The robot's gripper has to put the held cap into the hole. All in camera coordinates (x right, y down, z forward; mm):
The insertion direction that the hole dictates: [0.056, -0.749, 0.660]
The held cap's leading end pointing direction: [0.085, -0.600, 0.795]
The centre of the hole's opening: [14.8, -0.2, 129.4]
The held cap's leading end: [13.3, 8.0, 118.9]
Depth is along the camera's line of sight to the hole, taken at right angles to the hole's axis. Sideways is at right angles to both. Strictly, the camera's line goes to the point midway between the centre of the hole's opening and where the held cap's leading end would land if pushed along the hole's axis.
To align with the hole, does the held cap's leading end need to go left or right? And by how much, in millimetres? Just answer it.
Right, 0.5 mm
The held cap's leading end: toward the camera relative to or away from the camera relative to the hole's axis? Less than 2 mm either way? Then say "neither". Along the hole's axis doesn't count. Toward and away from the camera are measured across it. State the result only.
Toward
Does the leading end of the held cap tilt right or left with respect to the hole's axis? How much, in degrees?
Right, 1 degree
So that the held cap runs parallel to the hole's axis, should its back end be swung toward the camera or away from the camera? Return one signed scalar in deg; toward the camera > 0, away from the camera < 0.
-12
